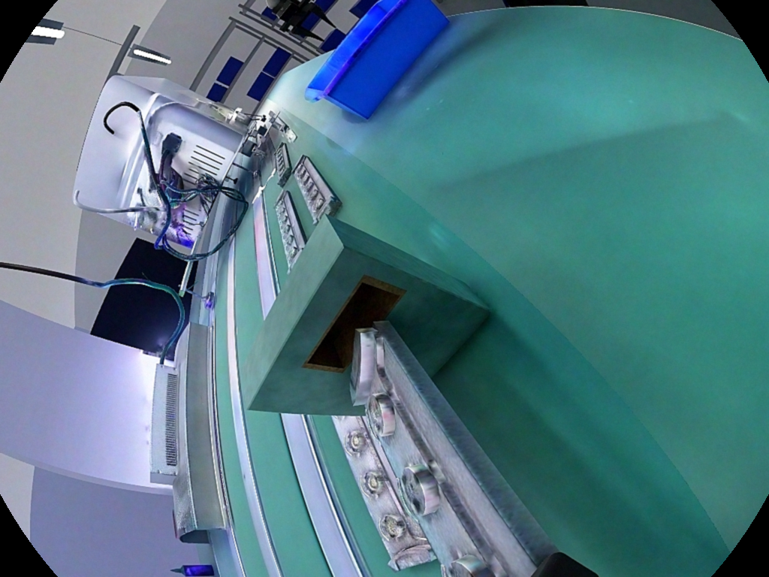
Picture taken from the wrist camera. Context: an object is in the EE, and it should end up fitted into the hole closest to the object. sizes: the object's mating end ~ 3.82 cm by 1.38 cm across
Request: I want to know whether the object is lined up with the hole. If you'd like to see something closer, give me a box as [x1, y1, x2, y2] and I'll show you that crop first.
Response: [210, 167, 620, 577]
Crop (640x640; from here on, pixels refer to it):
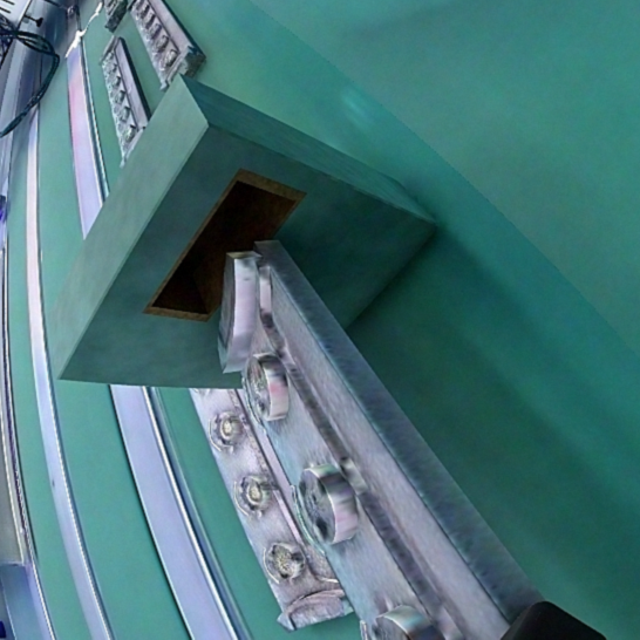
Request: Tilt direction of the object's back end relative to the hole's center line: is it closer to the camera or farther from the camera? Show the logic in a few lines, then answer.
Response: If it were straight, the object would be seen about 55° from end-on
It's seen about 42° from end-on
Its back end leans 55 - 42 = 13° closer to the camera, so its leading end points farther from the camera
Final answer: Closer
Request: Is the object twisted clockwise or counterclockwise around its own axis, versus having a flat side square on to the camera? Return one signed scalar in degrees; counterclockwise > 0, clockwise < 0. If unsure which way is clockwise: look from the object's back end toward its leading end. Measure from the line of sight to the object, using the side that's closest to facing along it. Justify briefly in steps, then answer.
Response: Across its leading end, its midline runs from (220, 304) to (268, 299)
Square to the camera, that would run from (222, 313) to (267, 290)
So it's rolled about 26° clockwise
Final answer: -26
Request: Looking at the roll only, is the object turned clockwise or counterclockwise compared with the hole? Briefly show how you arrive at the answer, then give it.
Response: Across its leading end, its midline runs from (220, 304) to (268, 299)
Matched to the hole, that would run from (223, 296) to (265, 307)
So it's rolled about 24° counterclockwise
Final answer: Counterclockwise
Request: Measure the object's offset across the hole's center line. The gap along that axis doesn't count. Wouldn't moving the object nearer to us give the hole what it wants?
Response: Yes
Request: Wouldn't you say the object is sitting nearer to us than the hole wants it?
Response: No
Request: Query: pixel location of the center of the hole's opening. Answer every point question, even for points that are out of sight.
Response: (220, 256)
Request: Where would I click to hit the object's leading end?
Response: (244, 302)
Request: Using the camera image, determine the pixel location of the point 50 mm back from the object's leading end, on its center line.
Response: (323, 450)
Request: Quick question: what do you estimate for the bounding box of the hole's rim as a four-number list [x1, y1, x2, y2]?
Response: [151, 180, 296, 314]
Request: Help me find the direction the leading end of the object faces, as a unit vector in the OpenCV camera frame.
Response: [-0.35, -0.41, 0.84]
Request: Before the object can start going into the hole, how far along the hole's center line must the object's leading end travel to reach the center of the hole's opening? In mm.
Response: 5.5 mm
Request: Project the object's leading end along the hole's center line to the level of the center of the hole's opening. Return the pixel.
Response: (237, 287)
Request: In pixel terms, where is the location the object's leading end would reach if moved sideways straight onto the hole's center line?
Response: (227, 271)
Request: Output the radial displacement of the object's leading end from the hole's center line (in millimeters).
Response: 15.0 mm
